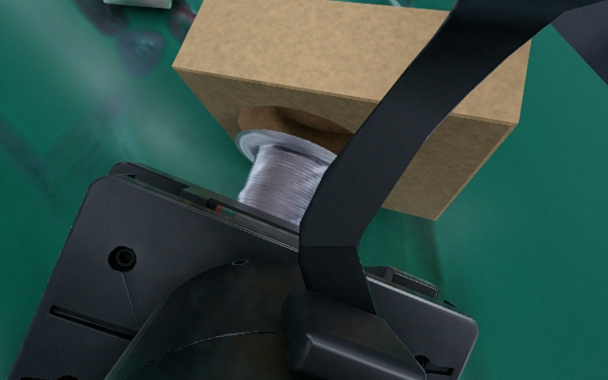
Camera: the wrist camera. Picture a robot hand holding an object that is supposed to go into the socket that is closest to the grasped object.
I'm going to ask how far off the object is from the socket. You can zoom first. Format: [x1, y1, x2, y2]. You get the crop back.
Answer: [240, 10, 490, 260]
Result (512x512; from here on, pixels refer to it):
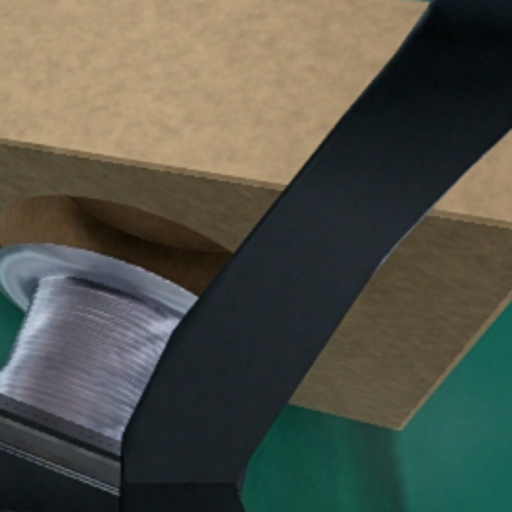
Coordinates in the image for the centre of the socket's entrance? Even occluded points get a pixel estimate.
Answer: (130, 275)
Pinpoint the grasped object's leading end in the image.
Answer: (115, 313)
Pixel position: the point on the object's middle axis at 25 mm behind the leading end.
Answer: (79, 404)
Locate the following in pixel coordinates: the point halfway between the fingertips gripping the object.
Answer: (39, 506)
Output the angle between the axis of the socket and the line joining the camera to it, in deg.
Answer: 68 degrees
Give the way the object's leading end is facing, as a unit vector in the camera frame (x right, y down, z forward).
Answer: [0.34, -0.90, 0.28]
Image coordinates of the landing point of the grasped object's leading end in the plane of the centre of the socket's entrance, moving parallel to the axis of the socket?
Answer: (123, 289)
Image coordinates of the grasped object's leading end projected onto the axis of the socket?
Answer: (121, 300)
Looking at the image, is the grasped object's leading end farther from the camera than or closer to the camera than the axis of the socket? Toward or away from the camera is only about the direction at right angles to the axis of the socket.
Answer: farther
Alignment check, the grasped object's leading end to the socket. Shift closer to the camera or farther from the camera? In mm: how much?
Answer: closer, 10 mm
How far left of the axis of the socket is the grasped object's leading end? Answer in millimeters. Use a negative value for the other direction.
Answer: 0
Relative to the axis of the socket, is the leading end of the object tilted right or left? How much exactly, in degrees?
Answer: right, 3 degrees
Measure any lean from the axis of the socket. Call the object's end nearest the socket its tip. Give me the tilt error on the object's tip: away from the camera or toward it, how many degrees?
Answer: Away from the camera, 2°
